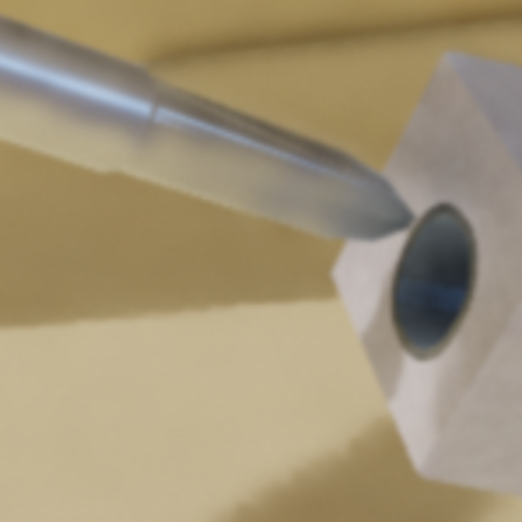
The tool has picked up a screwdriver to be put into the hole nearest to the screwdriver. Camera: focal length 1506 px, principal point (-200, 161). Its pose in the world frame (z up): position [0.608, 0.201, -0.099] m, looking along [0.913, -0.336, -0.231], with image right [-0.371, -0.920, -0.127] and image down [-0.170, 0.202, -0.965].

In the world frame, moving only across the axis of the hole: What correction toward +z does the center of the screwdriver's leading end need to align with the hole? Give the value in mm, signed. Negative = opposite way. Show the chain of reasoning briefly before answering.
Move toward the bottom of the picture ≈ 3.5 mm, along [-0.07, 0.37, -0.92]
Move away from the viewer ≈ -2.0 mm, along [0.94, -0.27, -0.18]
z: 3.5 × -0.92 + -2.0 × -0.18 = -2.9 mm
=> -2.9

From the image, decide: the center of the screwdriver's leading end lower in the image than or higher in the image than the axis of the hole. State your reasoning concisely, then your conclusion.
Leading end at (409, 219), hole at (432, 281)
Gap along the axis ≈ 1.3 mm
Pushed straight in, it lands at (428, 223)
Its miss has a component of 55.9 px toward the top of the picture
Scale that way ≈ 15.75 px/mm
Offset = 55.9 / 15.75 = 3.5 mm
=> Higher

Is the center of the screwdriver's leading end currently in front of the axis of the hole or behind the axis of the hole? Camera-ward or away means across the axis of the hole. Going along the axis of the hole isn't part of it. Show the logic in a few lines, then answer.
Leading end at (409, 219), hole at (432, 281)
Gap along the axis ≈ 1.3 mm
Pushed straight in, it lands at (428, 223)
Its miss has a component of 15.9 px away from the viewer
Scale that way ≈ 7.92 px/mm
Offset = 15.9 / 7.92 = 2.0 mm
=> Behind

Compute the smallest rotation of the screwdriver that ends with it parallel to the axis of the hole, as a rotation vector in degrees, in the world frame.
[-7, 6, -10]

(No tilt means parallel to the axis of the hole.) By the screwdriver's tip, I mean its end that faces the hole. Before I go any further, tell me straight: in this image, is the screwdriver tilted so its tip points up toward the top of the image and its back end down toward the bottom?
No

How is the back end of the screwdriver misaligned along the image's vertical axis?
Tilted up

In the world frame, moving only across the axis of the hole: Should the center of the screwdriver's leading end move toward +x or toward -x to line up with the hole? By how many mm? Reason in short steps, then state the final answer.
Move toward the bottom of the picture ≈ 3.5 mm, along [-0.07, 0.37, -0.92]
Move away from the viewer ≈ -2.0 mm, along [0.94, -0.27, -0.18]
x: 3.5 × -0.07 + -2.0 × 0.94 = -2.1 mm
=> 2.1 mm -x

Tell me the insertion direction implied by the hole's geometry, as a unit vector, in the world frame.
[-0.32, -0.89, -0.34]

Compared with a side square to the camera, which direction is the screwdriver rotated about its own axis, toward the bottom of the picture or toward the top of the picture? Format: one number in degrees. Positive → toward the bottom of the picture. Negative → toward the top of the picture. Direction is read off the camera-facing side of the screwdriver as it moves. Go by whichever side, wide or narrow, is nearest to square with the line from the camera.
23

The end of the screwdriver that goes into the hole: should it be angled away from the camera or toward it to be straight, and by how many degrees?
Toward the camera, 12°

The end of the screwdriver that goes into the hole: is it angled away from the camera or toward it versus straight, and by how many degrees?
Away from the camera, 12°
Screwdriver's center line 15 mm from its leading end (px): (214, 151)
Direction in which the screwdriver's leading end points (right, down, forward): [0.91, 0.29, 0.29]
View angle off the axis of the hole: 62°
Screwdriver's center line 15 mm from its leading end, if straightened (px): (185, 173)
